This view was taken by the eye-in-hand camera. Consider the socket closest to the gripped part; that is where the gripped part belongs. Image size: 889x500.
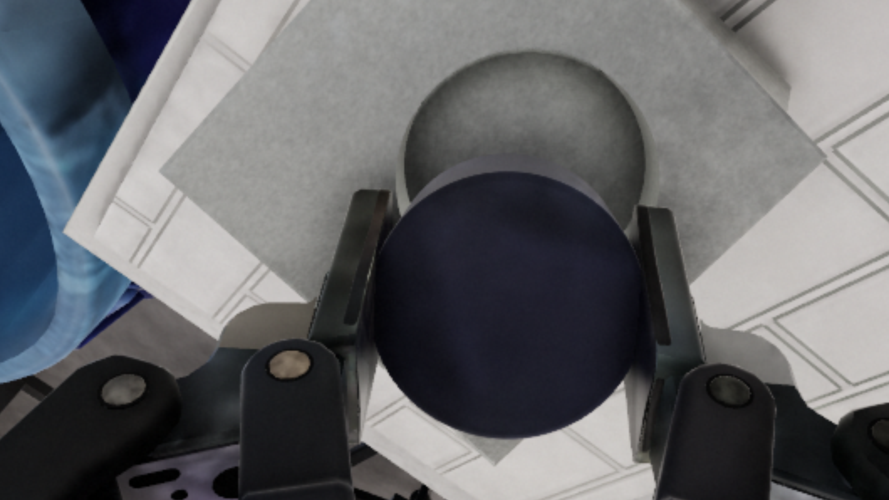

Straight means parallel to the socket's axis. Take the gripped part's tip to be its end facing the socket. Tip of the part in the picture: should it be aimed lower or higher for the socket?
higher

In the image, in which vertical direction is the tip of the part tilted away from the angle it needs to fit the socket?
Down

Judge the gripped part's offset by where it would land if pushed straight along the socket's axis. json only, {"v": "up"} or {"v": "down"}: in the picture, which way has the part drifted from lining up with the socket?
{"v": "down"}

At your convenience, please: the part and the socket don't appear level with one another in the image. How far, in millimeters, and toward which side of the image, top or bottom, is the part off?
Toward the bottom, 15.5 mm

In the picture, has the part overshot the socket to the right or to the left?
It has overshot to the left.

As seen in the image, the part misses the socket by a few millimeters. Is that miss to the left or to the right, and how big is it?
To the left, 3.5 mm

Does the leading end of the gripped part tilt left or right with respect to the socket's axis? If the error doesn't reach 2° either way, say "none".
none

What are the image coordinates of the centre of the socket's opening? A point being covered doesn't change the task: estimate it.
(527, 183)

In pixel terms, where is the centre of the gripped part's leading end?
(507, 268)

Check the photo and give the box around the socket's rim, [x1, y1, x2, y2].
[396, 49, 659, 308]

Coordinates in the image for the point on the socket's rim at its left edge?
(395, 183)

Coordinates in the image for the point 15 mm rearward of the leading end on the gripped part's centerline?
(507, 290)

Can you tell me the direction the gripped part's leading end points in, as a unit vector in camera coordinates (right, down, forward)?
[0.02, -0.19, 0.98]

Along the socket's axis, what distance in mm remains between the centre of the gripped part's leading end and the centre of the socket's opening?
Hard to tell from nearly end-on: roughly 0 to 14 mm. A look from the side would help.

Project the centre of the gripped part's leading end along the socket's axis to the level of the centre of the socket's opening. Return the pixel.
(507, 266)

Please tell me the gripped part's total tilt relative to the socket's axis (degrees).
3°
